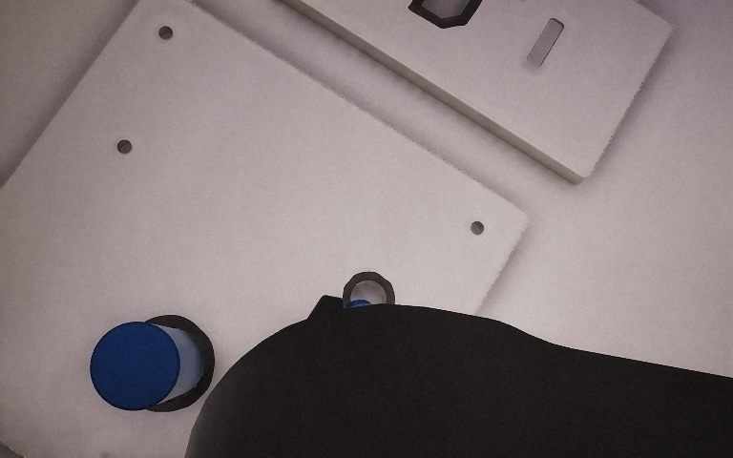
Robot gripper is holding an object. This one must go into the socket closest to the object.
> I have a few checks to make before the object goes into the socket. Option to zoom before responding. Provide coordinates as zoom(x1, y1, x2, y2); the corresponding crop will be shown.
zoom(290, 240, 430, 380)
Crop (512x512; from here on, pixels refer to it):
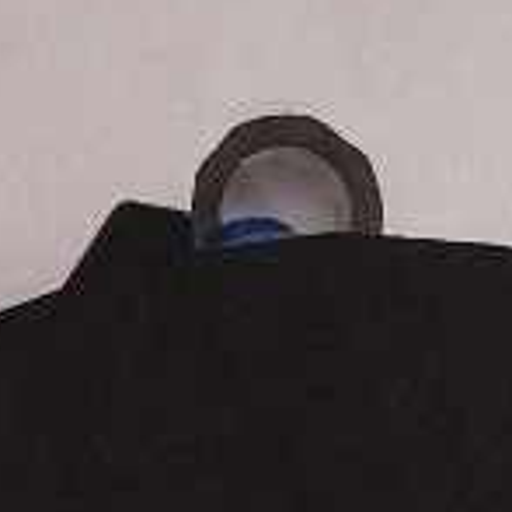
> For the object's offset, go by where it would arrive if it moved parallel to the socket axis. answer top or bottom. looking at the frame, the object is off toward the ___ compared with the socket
bottom
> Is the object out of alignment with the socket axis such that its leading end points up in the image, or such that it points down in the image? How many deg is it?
Can't tell exactly from this view: somewhere between 23 deg up and 29 deg down. A closer look or another angle would help.
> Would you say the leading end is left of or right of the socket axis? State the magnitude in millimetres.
3.9 mm left
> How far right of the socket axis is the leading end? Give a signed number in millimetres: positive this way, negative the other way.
-3.9
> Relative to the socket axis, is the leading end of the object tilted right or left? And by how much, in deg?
Can't tell exactly from this view: probably between 14 deg left and 37 deg right. I'd look again from closer, or from another side.
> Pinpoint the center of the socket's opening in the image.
x=287, y=212
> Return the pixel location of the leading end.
x=252, y=285
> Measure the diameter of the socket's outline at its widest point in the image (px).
136
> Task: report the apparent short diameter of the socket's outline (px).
132
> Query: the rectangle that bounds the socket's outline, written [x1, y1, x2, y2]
[220, 145, 354, 281]
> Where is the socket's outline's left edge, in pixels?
x=219, y=212
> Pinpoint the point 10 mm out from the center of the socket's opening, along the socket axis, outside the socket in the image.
x=304, y=202
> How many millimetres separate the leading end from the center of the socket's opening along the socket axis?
Unclear when looking along the axis: probably 14 to 34 mm. A look from the side would help.
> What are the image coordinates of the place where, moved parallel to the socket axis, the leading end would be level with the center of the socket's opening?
x=228, y=296
